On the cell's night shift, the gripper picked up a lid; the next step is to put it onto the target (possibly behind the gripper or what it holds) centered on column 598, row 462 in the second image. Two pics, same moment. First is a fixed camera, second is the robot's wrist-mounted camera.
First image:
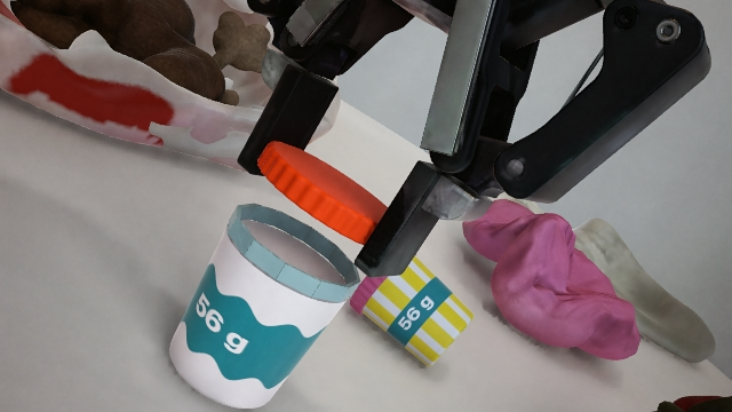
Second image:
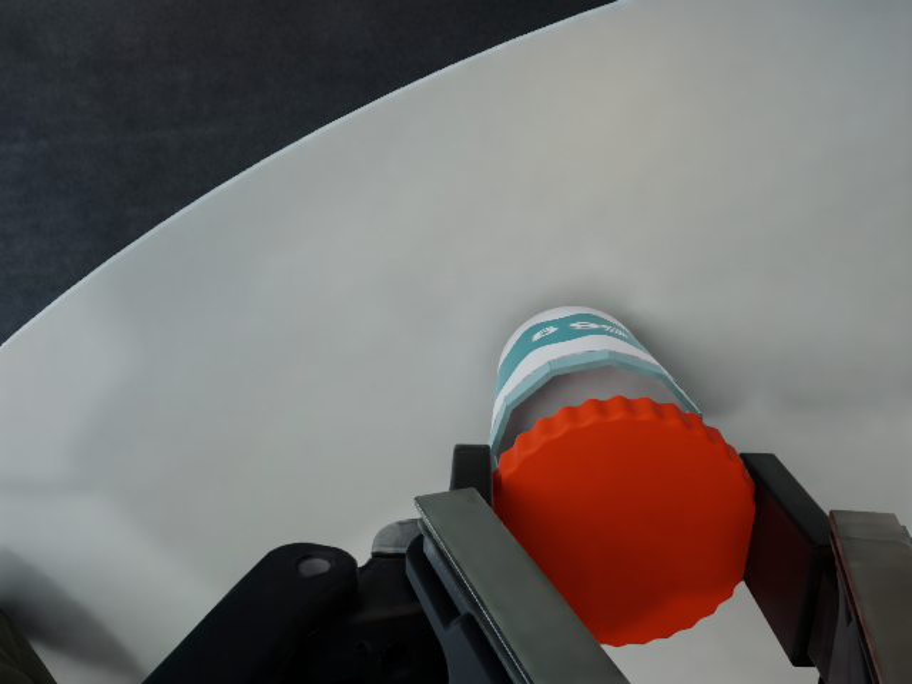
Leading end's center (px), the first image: (326, 205)
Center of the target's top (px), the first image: (299, 243)
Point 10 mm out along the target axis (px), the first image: (315, 217)
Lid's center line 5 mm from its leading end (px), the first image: (334, 192)
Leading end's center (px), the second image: (614, 515)
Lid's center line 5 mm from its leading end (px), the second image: (618, 530)
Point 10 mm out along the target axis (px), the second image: (606, 485)
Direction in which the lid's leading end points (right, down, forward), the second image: [0.02, -0.37, 0.93]
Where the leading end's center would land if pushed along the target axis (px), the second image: (603, 480)
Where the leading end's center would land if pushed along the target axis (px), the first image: (304, 241)

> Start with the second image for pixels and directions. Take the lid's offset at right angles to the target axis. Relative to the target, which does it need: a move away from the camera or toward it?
toward

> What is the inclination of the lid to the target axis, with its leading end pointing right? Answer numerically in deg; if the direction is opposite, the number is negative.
1.4

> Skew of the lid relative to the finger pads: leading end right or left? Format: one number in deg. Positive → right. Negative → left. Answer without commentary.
-0.3

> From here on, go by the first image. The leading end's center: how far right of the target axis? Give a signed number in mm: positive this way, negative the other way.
1

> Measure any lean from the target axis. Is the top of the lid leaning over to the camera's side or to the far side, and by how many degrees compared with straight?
To the far side, 2.6 degrees.
